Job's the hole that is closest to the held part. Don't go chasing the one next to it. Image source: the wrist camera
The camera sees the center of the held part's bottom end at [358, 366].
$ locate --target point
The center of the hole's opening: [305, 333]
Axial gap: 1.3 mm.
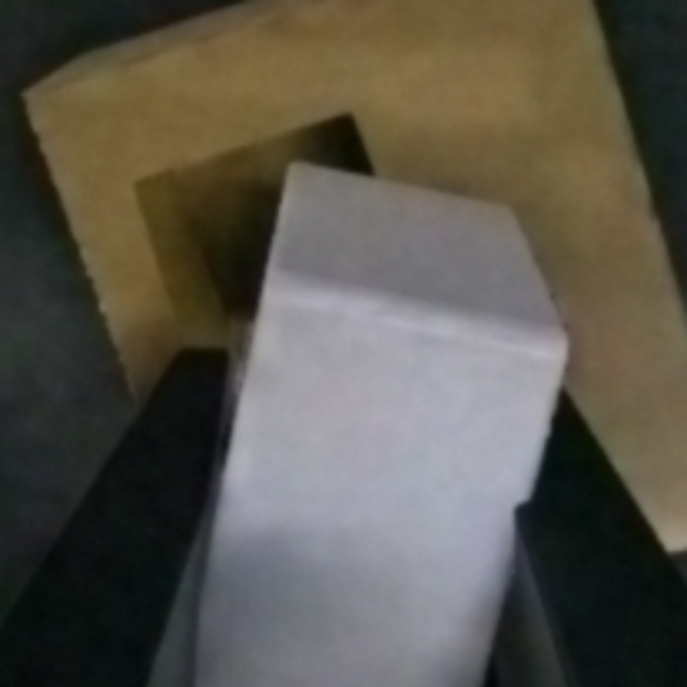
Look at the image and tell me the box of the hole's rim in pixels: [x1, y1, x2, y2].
[126, 109, 478, 544]
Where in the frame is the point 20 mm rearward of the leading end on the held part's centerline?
[359, 479]
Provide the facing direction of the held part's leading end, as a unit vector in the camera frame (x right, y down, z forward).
[-0.01, -0.17, 0.99]
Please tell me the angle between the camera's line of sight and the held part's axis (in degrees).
24.0
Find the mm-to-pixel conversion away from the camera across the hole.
10.4
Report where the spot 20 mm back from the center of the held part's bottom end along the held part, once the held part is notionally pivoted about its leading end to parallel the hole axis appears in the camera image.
[356, 475]
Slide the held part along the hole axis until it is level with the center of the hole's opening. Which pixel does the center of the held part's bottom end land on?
[358, 361]
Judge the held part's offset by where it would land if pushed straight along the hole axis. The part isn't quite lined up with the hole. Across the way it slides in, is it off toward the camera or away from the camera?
away
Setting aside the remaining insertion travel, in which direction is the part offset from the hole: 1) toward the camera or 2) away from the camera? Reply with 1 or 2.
2
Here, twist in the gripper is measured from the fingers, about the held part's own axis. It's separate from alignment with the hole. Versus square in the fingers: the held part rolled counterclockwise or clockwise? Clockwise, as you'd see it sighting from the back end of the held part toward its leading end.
Clockwise
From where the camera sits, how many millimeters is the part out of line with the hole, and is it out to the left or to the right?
5.0 mm, to the right
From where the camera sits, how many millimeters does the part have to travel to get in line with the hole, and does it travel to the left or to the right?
5.0 mm, to the left
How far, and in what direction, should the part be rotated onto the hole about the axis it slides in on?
30.3 degrees counterclockwise
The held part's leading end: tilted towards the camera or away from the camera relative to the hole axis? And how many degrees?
0.7° towards
